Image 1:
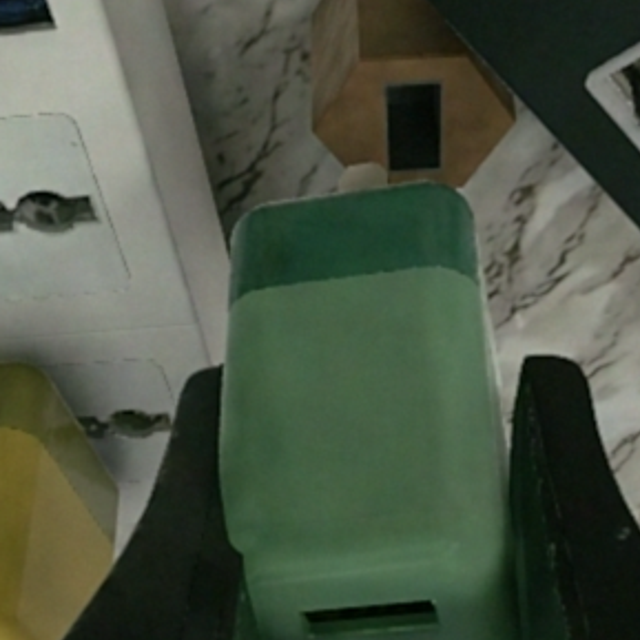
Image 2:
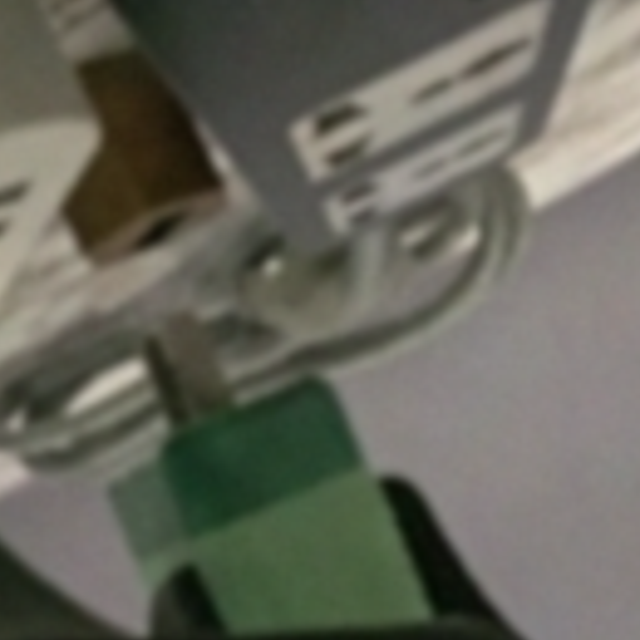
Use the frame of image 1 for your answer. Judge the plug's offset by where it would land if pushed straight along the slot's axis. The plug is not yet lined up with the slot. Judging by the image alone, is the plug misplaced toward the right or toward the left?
Toward the left

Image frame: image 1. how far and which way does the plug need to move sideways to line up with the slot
5.8 mm right

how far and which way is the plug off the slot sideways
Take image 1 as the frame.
5.8 mm left

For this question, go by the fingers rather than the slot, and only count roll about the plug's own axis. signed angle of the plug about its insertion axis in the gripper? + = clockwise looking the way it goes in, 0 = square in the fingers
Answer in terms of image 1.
-10°

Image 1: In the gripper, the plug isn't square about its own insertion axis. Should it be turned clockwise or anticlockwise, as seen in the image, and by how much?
clockwise, 10°

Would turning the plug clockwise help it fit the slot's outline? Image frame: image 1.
Yes.

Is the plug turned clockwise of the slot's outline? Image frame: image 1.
No.

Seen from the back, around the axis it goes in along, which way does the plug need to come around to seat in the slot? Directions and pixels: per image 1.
Clockwise
